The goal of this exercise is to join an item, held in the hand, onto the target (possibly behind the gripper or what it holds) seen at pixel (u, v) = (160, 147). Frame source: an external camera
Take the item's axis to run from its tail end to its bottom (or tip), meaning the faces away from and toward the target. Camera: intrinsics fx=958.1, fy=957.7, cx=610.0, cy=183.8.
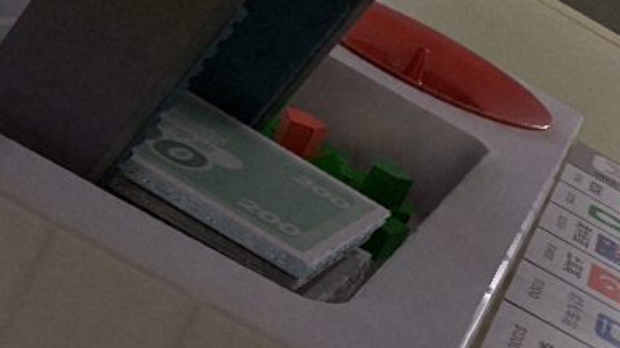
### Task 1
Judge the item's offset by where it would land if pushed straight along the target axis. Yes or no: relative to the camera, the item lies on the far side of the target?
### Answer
No
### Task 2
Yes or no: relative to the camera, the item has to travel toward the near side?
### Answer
No
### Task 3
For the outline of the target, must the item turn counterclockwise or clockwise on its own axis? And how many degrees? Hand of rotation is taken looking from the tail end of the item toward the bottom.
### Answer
counterclockwise, 1°
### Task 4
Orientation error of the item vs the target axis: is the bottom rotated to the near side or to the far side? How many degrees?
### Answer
far side, 1°
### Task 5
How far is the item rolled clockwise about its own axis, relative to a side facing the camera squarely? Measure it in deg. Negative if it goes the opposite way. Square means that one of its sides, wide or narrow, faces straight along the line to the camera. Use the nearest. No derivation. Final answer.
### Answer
+25
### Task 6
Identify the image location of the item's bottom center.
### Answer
(165, 141)
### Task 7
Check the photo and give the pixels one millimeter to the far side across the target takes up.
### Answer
2.0
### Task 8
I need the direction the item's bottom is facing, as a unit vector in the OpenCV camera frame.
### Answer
[-0.50, 0.84, 0.23]
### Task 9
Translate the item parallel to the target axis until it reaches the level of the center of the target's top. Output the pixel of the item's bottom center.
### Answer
(159, 154)
